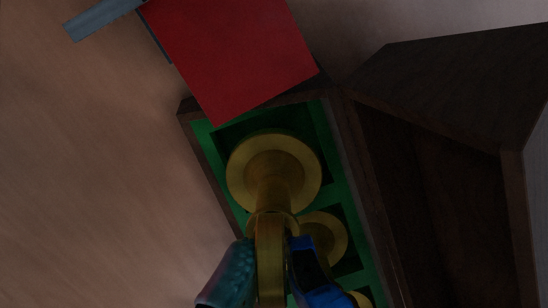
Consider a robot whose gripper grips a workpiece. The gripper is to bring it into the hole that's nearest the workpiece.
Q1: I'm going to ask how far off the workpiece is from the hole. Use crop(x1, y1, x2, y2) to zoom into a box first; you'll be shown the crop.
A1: crop(140, 8, 440, 308)
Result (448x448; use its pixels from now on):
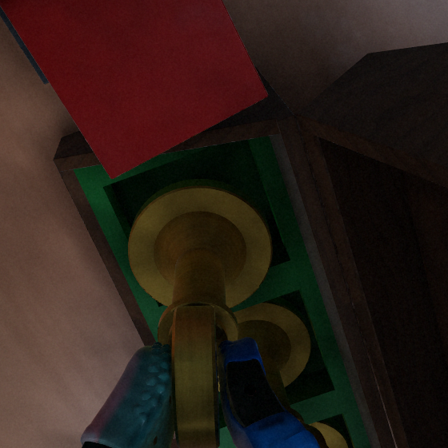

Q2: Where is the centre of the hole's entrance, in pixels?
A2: (200, 225)

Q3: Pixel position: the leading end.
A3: (200, 243)

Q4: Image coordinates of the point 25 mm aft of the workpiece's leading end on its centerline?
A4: (199, 289)

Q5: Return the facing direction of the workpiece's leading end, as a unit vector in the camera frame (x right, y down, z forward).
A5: [0.01, -0.41, 0.91]

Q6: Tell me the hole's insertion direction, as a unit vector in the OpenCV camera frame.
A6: [-0.08, -0.42, 0.91]

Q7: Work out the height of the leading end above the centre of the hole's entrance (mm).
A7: 6.9 mm

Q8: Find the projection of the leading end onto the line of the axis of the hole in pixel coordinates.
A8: (202, 235)

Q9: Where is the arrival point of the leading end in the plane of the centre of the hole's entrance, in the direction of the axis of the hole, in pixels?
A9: (198, 233)

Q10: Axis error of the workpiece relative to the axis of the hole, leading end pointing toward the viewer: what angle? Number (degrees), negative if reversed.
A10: -1

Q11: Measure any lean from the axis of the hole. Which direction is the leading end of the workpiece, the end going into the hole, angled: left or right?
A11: right

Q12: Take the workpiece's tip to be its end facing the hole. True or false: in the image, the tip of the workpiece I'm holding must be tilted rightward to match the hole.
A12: False

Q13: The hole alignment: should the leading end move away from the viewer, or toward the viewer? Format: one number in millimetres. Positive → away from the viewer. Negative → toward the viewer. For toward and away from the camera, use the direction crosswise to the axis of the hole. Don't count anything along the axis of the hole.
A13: -2.5

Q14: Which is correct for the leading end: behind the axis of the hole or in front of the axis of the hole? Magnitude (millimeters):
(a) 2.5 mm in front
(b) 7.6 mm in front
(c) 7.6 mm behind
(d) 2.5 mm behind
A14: d
